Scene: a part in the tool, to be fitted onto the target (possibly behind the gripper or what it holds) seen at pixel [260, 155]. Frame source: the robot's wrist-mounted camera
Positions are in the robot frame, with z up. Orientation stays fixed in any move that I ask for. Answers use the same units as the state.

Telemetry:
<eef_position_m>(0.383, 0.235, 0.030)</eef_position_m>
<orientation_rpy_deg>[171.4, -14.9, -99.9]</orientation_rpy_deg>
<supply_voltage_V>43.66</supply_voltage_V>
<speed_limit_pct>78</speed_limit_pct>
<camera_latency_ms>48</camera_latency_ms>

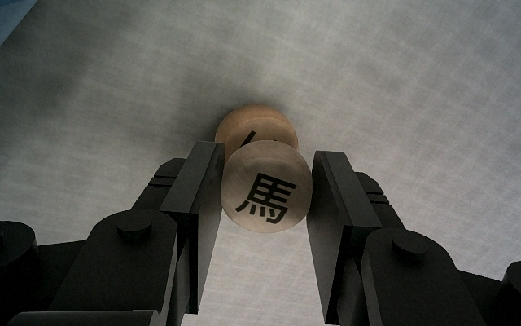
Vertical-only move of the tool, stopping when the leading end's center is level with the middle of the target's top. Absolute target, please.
(0.383, 0.235, 0.023)
